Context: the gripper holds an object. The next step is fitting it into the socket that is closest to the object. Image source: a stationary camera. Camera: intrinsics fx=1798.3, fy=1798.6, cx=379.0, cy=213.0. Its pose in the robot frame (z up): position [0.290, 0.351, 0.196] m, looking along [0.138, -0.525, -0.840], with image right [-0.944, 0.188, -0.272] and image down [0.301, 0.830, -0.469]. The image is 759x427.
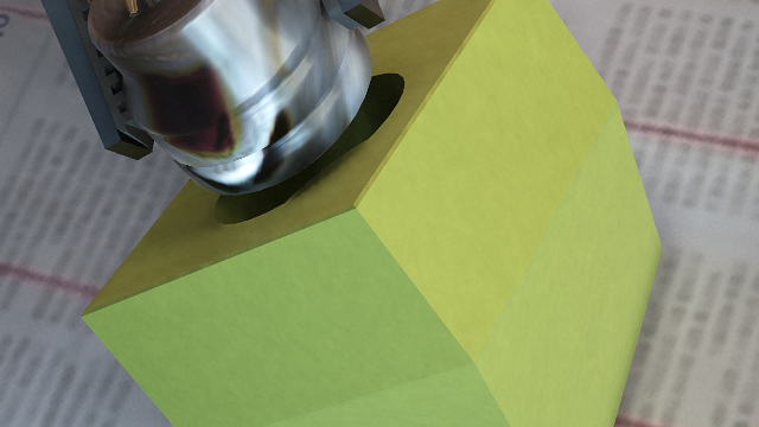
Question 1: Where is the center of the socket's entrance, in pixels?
[308, 147]
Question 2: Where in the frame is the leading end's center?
[279, 108]
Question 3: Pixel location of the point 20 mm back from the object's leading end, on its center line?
[220, 40]
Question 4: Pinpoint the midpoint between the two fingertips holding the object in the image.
[242, 80]
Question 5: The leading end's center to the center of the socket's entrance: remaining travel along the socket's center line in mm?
9.3 mm
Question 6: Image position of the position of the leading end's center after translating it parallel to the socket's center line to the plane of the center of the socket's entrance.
[308, 145]
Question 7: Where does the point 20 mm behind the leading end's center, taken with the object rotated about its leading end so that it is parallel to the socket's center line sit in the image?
[216, 25]
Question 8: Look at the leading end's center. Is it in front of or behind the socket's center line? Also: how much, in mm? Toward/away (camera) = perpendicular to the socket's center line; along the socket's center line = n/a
0.8 mm behind
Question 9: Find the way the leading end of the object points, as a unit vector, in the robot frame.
[-0.22, 0.26, -0.94]
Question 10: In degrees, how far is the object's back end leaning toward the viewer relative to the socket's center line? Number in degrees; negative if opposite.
20
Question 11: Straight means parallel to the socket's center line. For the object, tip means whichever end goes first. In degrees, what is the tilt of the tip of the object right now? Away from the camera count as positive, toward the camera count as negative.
+20°
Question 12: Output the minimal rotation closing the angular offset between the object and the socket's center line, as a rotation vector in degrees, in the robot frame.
[19, 5, -3]
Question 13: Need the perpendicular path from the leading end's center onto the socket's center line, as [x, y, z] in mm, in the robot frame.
[-0.1, 0.6, 0.5]
